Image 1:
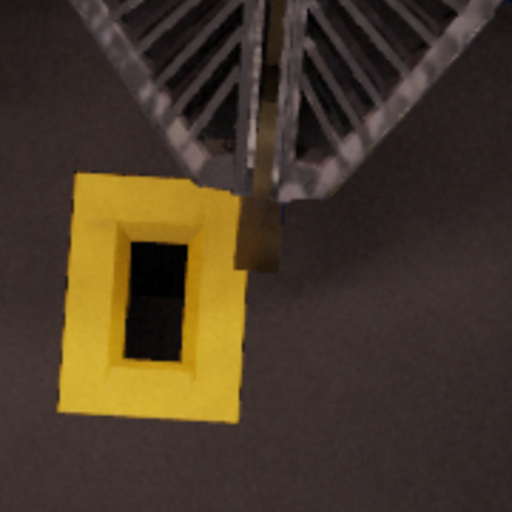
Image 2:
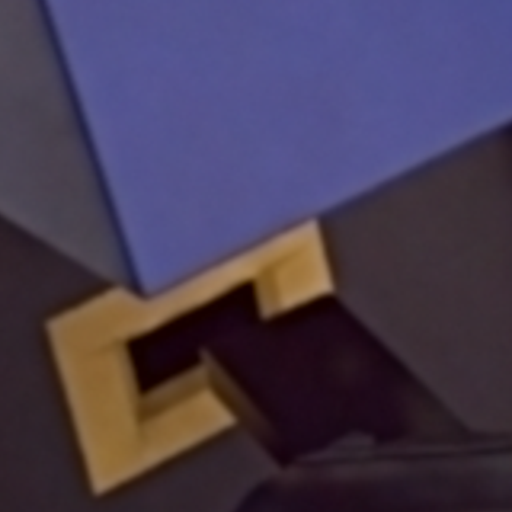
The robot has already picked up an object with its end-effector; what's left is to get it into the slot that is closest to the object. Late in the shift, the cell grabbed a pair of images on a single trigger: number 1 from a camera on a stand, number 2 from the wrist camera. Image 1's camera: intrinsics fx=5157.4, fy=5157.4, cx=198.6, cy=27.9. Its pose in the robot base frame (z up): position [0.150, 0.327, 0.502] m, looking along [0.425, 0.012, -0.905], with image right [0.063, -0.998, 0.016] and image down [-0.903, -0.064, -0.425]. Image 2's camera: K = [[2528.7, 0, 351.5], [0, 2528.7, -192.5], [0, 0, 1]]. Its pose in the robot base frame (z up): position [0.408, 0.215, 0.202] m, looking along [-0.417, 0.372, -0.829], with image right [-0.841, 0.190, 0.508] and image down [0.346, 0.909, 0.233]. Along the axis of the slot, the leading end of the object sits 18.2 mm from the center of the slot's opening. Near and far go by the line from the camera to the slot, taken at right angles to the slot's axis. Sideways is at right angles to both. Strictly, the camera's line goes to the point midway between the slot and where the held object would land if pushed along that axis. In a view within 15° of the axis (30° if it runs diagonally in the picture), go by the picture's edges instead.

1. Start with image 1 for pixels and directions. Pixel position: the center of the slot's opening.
(156,295)
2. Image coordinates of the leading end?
(260,219)
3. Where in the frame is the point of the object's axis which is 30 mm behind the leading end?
(273,69)
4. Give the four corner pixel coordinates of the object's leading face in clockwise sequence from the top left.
(242,165), (287,168), (278,273), (233,269)
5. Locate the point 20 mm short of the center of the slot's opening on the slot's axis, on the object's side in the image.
(157,217)
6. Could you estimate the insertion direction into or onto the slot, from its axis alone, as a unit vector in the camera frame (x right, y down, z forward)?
[-0.02, 0.43, 0.90]
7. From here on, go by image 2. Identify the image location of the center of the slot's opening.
(204,343)
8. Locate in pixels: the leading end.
(270,340)
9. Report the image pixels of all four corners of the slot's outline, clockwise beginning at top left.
(119,343), (268,270), (286,344), (140,418)
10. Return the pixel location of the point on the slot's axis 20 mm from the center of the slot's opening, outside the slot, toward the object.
(320,446)
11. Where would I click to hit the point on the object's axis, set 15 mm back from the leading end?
(356,429)
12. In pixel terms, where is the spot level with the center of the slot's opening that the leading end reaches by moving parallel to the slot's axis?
(167,253)
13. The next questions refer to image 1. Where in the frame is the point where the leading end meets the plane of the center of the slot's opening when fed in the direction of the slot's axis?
(255,290)
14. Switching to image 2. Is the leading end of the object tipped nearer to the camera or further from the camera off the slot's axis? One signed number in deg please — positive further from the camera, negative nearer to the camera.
2
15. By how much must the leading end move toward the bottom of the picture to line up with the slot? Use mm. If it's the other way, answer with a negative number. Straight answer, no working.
3.7
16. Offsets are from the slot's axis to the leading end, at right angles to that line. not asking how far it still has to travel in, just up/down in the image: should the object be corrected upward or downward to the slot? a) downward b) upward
a
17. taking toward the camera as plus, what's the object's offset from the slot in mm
+9.3 mm
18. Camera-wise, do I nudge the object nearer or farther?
farther
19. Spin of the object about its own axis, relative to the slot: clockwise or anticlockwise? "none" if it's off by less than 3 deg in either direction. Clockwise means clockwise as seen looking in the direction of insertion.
none
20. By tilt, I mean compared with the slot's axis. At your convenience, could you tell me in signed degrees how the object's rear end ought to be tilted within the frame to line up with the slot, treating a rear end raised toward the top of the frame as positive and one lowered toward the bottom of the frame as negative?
+3°
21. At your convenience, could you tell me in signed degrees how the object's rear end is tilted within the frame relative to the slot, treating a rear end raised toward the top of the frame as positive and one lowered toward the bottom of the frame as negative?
-3°
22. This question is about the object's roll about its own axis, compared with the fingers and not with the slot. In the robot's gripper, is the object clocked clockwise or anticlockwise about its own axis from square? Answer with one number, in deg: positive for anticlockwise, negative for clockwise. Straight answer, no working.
-1
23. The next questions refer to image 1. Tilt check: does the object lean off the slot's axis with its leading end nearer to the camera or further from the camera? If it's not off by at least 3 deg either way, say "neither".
Nearer
